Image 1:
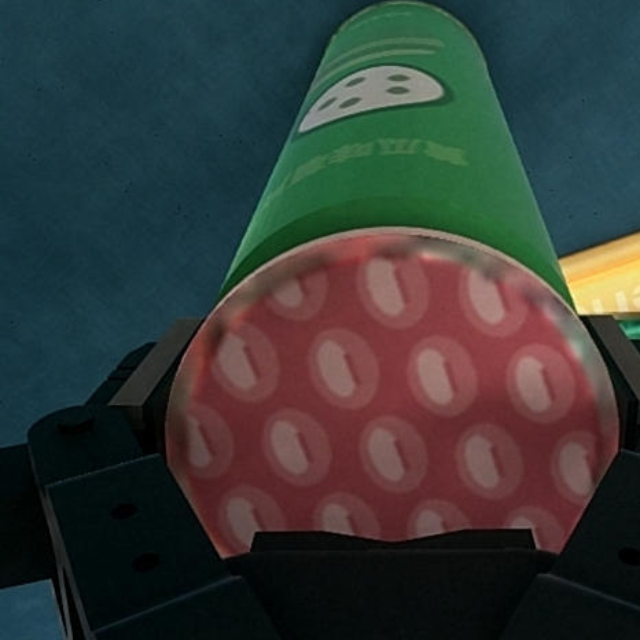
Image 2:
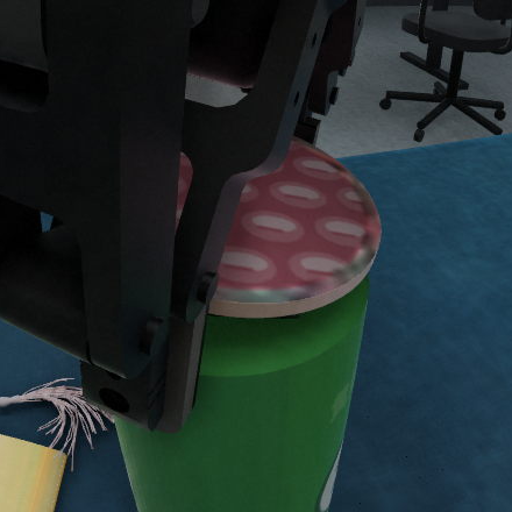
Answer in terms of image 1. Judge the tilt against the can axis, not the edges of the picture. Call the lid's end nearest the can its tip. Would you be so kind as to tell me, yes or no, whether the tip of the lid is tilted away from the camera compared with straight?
Yes
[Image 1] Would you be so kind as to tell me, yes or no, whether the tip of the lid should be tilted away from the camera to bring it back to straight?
No
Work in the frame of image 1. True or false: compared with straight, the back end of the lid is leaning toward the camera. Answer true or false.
true
